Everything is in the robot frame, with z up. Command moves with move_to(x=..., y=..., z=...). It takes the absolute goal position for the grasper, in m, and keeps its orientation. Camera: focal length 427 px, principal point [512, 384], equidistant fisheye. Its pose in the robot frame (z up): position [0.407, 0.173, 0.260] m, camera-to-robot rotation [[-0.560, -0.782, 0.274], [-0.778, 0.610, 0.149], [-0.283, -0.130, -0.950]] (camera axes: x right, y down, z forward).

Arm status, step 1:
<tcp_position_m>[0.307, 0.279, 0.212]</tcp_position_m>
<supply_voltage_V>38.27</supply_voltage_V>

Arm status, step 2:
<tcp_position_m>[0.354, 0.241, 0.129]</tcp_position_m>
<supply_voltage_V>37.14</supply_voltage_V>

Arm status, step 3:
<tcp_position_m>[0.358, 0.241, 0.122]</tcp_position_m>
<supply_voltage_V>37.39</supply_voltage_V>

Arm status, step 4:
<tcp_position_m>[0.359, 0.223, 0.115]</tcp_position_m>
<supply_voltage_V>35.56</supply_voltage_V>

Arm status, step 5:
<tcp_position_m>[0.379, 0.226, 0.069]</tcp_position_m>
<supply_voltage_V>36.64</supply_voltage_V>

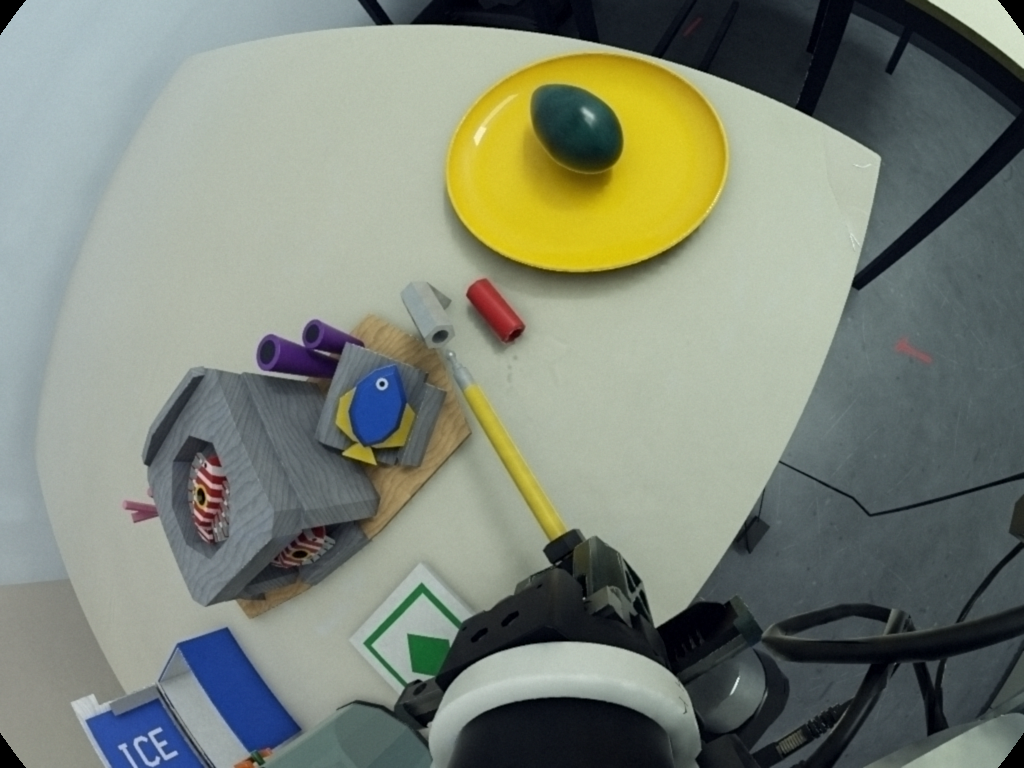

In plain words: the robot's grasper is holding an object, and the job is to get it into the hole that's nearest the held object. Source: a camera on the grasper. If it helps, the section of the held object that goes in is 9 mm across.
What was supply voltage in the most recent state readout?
36.64 V
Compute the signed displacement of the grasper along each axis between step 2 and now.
[0.025, -0.015, -0.060]
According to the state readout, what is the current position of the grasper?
[0.379, 0.226, 0.069]
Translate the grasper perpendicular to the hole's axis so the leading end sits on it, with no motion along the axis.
move_to(x=0.379, y=0.225, z=0.071)
